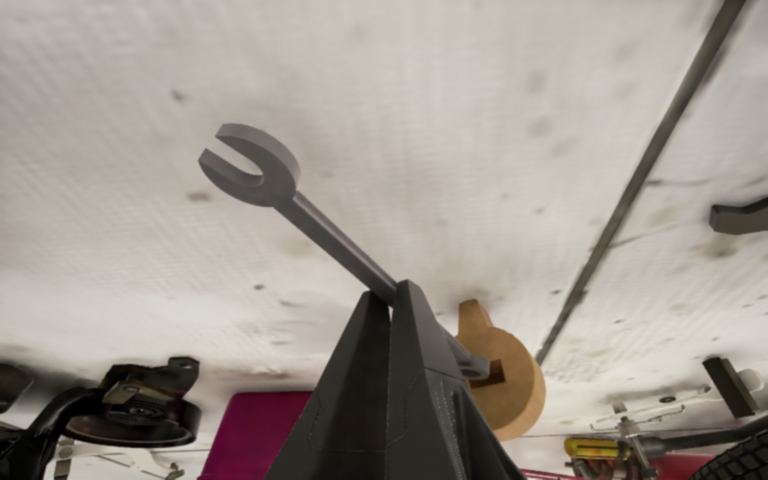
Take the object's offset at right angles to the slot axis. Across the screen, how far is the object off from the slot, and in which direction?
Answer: 1 mm to the right
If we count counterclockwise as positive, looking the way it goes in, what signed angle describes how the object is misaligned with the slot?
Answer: -13°
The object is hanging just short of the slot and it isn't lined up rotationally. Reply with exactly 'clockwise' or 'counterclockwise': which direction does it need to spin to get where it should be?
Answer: counterclockwise
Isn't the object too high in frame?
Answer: No
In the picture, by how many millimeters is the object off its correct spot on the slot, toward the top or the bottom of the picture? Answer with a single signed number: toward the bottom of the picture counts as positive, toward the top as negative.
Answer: +2 mm
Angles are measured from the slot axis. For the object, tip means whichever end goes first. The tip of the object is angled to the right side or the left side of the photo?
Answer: It is angled to the right side.
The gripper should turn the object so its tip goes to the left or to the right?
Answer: So the tip goes to the left.
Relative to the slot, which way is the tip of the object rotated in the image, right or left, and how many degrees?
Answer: Right, 2 degrees
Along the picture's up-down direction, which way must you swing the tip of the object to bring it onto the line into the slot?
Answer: Upward
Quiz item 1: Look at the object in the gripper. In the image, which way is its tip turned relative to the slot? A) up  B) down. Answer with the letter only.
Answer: B
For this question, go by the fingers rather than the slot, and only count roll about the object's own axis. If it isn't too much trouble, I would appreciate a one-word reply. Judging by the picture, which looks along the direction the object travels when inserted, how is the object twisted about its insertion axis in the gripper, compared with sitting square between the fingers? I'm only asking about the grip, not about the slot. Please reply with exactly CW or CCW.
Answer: CW
